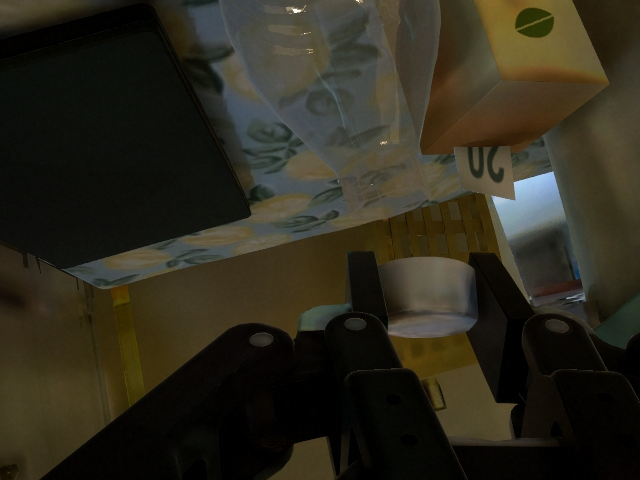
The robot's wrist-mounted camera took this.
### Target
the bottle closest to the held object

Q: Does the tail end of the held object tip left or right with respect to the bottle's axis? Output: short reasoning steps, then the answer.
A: Leading end at (421,273)
10 mm back along its center line: (423,310)
If it were straight, that would be at (432,310)
The difference has a component of 8.9 px left
At about 3.93 px/mm, that's 8.9 / 3.93 = 2.3 mm
Its tail end leans asin(2.3 / 10) = 13° that way, so its leading end points right
Answer: left
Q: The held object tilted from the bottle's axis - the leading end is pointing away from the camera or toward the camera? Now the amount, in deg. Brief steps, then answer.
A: Leading end at (421,273)
10 mm back along its center line: (423,310)
If it were straight, that would be at (432,310)
The difference has a component of 0.8 px toward the camera
At about 0.55 px/mm, that's 0.8 / 0.55 = 1.5 mm
Its tail end leans asin(1.5 / 10) = 9° that way, so its leading end points away from the camera
Answer: away, 9°
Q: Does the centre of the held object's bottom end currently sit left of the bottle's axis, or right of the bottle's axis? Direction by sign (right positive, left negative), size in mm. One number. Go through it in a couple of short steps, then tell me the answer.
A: Leading end at (421,273), bottle at (390,205)
Gap along the axis ≈ 20.4 mm
Pushed straight on, it lands at (399,202)
Its miss has a component of 9.3 px right
Scale that way ≈ 3.72 px/mm
Offset = 9.3 / 3.72 = 2.5 mm
Answer: 2.5
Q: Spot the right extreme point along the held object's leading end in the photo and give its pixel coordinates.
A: (476,270)
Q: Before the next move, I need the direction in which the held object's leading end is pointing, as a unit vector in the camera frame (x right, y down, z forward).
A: [0.01, -0.93, 0.38]
